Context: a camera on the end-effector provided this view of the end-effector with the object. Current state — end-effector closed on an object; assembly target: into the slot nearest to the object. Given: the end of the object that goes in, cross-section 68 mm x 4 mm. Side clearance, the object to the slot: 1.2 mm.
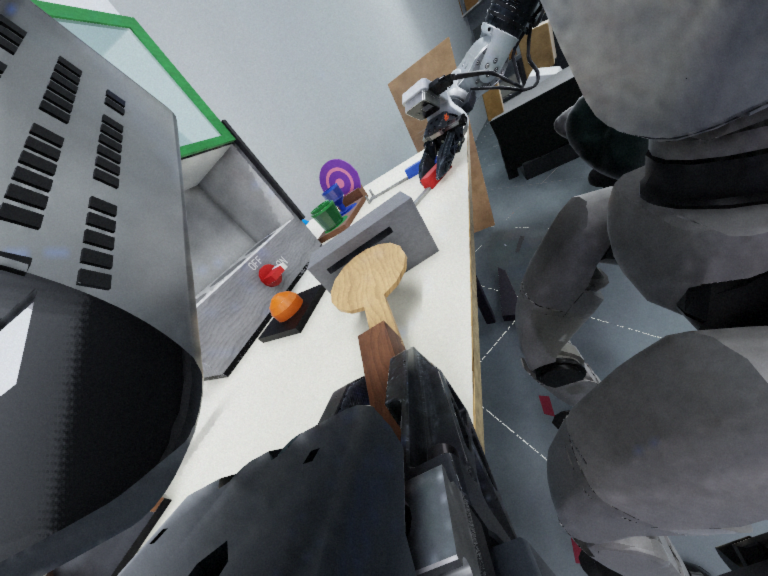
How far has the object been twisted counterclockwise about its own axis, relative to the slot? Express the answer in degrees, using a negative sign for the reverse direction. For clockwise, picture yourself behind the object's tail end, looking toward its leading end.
0.5
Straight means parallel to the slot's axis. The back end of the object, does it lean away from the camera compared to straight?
Yes
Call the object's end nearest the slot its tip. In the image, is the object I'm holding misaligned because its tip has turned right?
No
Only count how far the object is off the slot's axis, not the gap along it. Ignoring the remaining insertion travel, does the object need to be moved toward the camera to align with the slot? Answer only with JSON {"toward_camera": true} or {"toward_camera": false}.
{"toward_camera": true}
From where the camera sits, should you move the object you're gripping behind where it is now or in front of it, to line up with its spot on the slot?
In front
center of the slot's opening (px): (359, 250)
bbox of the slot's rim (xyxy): [326, 226, 393, 274]
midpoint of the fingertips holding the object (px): (393, 365)
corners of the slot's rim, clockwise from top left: (326, 269), (389, 226), (393, 231), (330, 274)
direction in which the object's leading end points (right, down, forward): [-0.22, -0.58, 0.78]
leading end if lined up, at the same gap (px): (359, 252)
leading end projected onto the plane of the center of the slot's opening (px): (360, 253)
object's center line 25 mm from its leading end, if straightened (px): (363, 266)
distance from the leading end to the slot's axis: 2 mm
